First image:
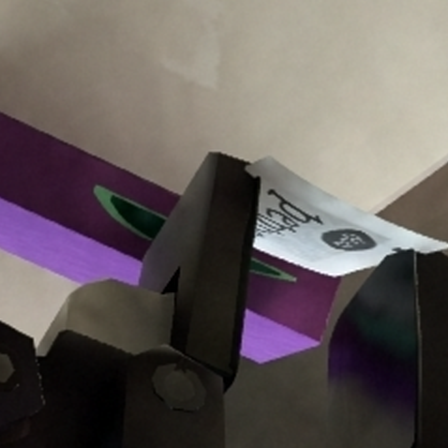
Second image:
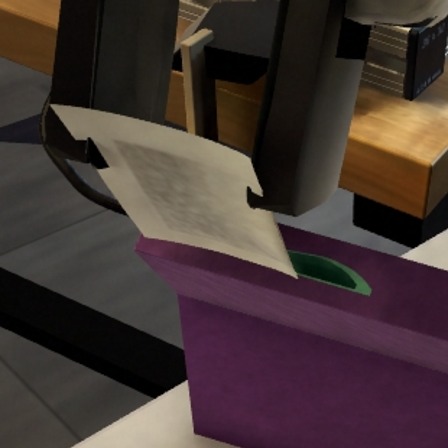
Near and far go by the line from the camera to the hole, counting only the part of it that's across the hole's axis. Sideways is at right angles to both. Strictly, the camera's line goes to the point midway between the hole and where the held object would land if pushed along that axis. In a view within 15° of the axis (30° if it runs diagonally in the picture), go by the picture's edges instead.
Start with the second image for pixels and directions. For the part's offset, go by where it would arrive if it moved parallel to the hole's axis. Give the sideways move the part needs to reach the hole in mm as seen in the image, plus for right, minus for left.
+9 mm
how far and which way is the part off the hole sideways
9 mm left
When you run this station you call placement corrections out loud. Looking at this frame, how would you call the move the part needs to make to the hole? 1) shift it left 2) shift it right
2
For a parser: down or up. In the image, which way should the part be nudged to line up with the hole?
up
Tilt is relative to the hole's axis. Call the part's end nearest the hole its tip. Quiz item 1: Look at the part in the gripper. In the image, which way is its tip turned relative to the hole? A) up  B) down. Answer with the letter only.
B
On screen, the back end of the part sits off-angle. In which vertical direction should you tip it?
Down
